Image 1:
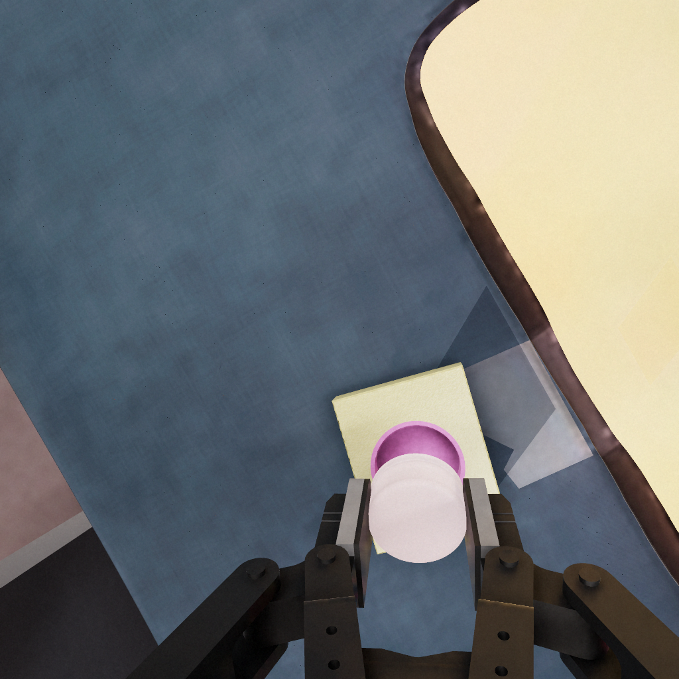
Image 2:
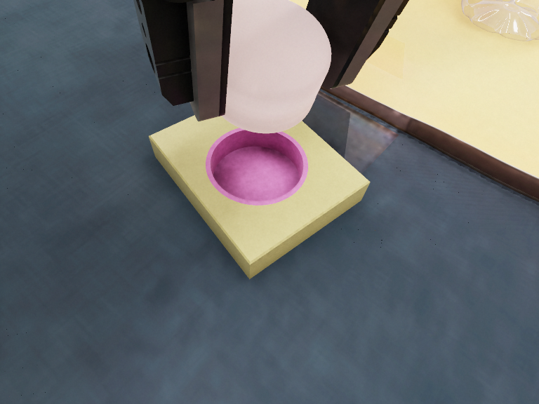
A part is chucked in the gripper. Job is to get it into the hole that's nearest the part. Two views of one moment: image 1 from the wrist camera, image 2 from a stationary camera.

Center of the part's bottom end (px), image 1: (416,493)
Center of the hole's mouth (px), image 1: (417,467)
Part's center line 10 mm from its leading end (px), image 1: (416,511)
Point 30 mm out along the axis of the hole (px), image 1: (416,490)
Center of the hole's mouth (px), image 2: (257,162)
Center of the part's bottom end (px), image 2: (260,84)
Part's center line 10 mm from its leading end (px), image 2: (266,60)
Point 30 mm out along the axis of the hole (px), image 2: (259,98)
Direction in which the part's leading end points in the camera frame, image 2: [-0.17, 0.32, 0.93]
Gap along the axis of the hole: 35 mm
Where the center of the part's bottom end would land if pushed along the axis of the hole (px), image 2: (257,161)
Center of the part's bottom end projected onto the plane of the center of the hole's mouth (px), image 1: (418,466)
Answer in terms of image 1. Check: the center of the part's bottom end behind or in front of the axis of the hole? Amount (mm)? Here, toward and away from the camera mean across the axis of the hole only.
0 mm
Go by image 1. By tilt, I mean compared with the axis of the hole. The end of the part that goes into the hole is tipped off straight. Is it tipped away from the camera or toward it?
toward
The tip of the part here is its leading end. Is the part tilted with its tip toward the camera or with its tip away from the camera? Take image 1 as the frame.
It's tilted 16° with its tip toward the camera.
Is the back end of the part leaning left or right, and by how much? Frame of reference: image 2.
Right, 7°
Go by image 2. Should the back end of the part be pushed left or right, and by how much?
Left, 7°
